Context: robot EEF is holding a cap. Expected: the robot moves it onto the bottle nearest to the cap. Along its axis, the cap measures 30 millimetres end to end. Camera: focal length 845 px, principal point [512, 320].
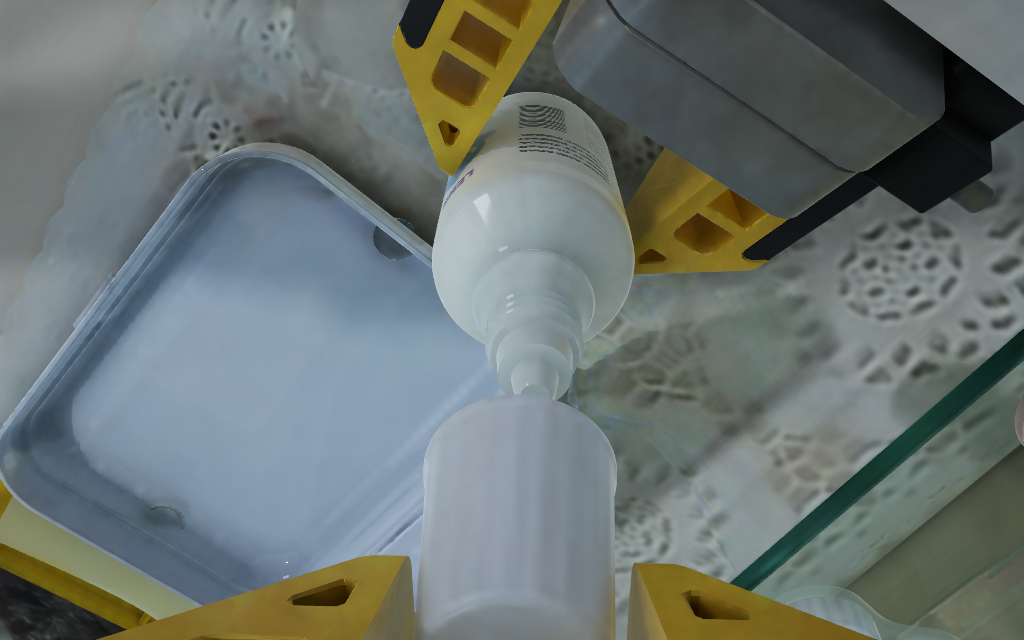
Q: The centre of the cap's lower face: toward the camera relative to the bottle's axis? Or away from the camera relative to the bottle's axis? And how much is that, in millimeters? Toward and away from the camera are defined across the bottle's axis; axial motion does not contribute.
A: Toward, 8.9 mm
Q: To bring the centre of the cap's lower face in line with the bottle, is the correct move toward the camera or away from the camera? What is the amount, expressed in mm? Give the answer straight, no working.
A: Away, 8.9 mm
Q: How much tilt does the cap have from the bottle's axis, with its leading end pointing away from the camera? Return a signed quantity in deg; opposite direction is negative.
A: -1
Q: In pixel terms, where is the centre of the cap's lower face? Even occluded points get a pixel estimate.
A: [520, 471]
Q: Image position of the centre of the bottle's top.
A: [535, 396]
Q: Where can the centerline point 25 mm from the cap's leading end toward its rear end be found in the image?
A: [514, 627]
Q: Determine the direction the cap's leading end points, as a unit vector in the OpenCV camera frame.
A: [0.03, -0.49, 0.87]
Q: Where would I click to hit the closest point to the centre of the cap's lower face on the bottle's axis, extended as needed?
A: [534, 524]
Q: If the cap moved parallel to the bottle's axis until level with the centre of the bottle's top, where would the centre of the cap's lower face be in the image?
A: [523, 350]
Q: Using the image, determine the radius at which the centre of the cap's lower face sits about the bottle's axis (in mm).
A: 9.1 mm
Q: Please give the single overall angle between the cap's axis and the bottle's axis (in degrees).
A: 1 degree
